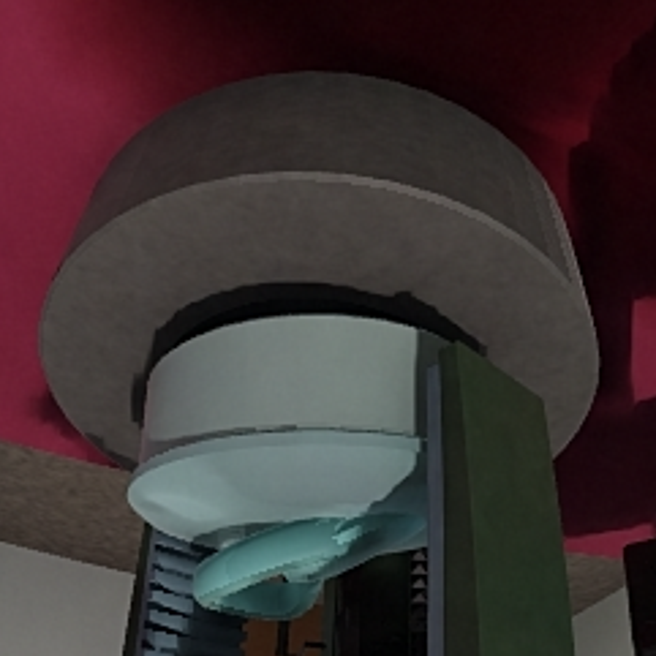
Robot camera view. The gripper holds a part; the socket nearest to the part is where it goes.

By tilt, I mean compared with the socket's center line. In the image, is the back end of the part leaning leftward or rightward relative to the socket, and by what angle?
Rightward, 4.0°
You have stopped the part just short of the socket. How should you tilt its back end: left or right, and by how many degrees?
Left, 4.0°
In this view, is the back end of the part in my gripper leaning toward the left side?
No
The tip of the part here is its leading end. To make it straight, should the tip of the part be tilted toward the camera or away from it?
The tip should be tilted 11.3° away from the camera.
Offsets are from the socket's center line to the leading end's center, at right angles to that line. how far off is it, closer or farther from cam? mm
closer, 14.1 mm
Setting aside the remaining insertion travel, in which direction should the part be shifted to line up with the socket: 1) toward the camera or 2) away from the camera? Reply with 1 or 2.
2
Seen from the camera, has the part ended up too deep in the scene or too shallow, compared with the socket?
Too shallow
